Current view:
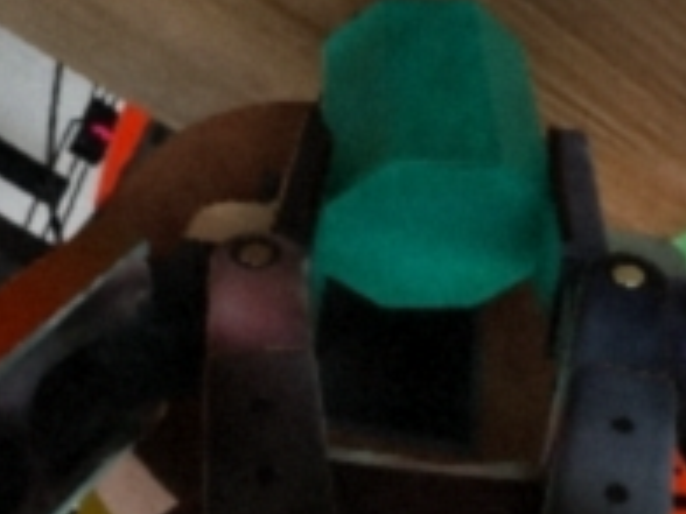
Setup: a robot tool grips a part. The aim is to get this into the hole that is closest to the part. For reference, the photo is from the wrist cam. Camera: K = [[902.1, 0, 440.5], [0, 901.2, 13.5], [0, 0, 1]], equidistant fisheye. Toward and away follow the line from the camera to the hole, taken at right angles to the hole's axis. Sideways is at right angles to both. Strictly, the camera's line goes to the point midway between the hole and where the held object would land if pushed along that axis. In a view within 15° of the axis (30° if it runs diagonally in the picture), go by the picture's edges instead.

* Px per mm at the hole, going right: 5.7
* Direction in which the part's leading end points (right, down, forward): [-0.10, 0.79, 0.60]
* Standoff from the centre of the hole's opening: 4 mm
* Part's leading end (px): (420, 218)
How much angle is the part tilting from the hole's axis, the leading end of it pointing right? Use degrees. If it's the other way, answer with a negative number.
15
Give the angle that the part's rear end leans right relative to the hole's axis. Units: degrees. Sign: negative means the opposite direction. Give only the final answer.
-15
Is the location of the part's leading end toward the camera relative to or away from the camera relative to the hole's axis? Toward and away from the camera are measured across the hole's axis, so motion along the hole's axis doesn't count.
Away
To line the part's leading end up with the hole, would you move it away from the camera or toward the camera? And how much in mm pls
Toward, 22 mm
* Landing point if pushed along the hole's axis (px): (413, 230)
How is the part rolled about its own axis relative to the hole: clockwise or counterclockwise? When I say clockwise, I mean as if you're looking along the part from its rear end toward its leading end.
Counterclockwise
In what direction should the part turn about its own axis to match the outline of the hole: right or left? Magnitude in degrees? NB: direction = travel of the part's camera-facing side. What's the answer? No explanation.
Left, 7°
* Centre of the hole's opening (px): (364, 308)
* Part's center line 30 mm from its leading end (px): (435, 103)
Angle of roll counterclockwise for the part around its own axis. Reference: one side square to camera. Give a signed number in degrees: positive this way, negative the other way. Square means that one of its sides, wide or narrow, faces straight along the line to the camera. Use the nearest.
9
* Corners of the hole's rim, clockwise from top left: (274, 181), (476, 238), (468, 445), (226, 390)
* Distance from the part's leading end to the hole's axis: 22 mm
